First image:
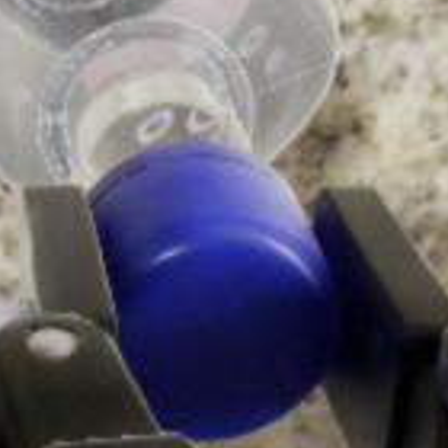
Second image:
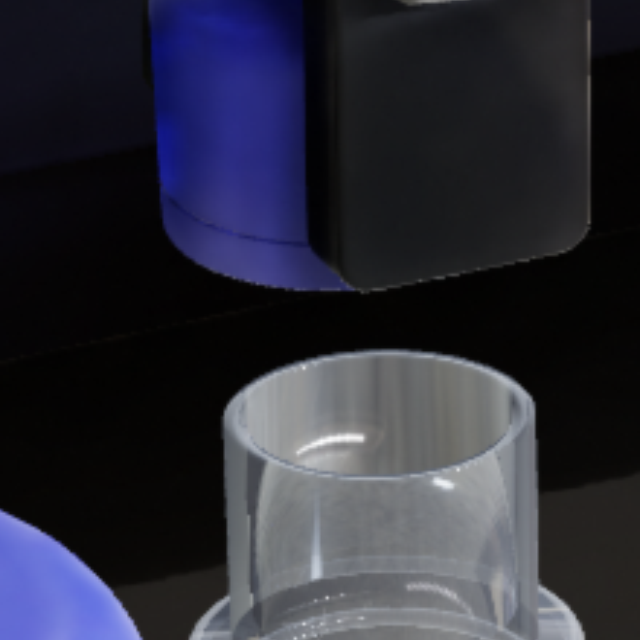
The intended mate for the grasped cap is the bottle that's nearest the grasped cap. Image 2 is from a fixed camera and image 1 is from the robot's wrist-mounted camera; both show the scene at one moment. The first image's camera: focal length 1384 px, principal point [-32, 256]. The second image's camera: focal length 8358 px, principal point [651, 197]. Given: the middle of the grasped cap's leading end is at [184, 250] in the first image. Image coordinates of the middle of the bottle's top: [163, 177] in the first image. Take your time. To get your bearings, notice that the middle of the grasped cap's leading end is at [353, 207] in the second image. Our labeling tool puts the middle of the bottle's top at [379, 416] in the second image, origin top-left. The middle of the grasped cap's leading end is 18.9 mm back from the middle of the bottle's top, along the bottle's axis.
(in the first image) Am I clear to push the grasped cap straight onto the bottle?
Not yet. Swing the grasped cap's back end 2.6 degrees towards the camera, pivoting on its leading end. Shift the grasped cap 1.7 mm towards the camera. Then slide it straight on.
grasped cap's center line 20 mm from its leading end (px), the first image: [210, 336]
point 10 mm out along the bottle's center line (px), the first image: [173, 208]
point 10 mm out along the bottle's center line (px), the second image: [375, 303]
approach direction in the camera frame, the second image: [0.01, 0.91, 0.41]
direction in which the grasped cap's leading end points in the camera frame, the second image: [0.05, 0.90, 0.43]
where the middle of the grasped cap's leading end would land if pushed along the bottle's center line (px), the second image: [360, 421]
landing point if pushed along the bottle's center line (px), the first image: [164, 189]
